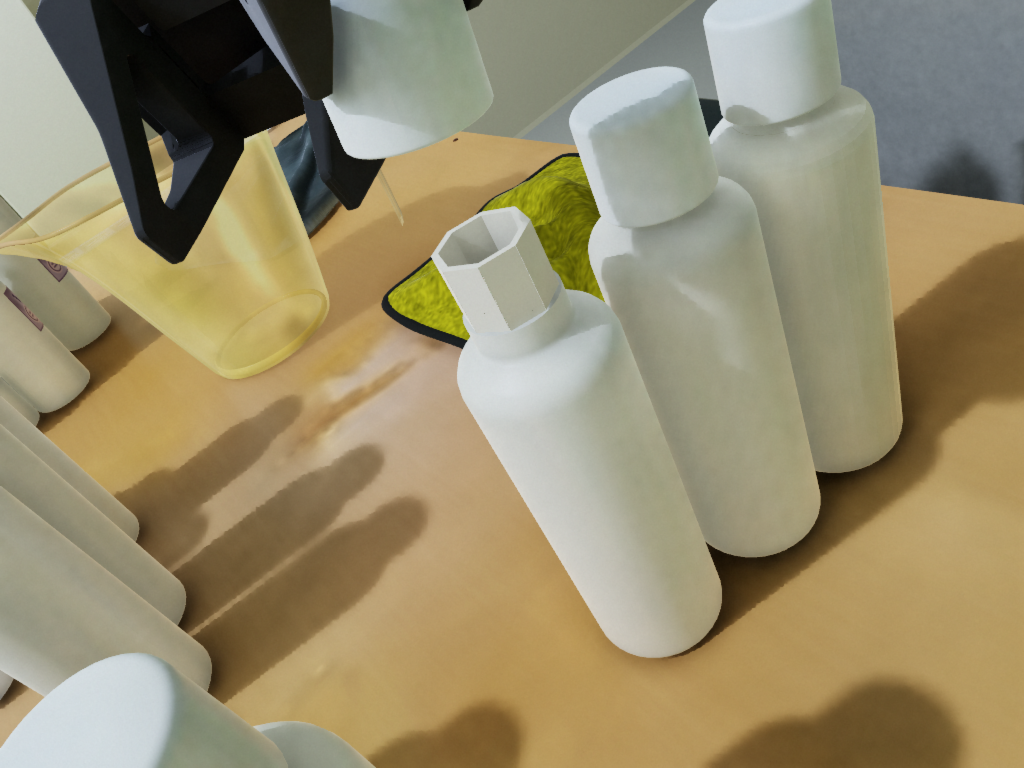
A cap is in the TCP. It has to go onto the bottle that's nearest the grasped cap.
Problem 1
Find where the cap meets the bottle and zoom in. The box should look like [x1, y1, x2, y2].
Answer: [130, 0, 580, 450]
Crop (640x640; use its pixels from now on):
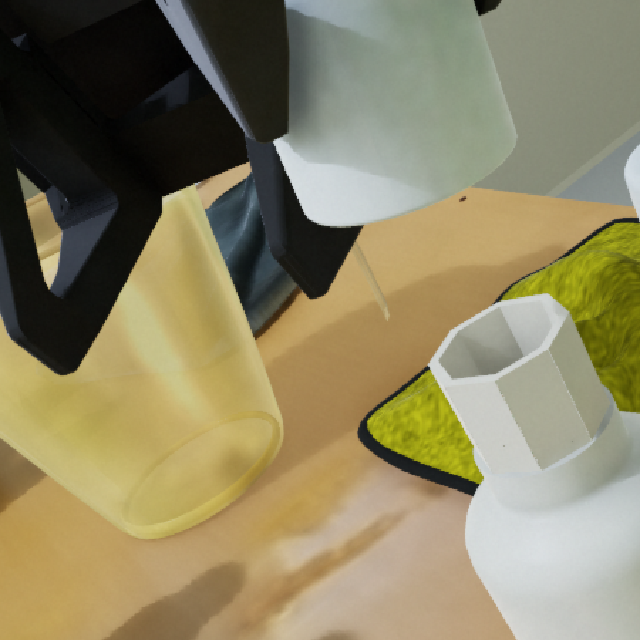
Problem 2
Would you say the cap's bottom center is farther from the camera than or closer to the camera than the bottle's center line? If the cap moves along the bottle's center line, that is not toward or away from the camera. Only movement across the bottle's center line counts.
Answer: Closer
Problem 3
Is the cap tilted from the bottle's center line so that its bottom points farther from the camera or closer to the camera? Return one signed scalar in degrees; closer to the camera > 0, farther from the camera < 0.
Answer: 1
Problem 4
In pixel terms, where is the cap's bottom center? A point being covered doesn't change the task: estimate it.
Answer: [410, 173]
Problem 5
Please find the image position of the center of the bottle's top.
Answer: [497, 337]
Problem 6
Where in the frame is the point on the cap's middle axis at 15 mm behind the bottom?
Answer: [358, 36]
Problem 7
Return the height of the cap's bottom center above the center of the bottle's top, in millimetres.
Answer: 26 mm
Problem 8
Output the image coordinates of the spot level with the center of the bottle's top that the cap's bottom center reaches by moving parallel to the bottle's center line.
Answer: [502, 359]
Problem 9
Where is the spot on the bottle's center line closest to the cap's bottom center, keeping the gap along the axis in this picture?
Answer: [408, 156]
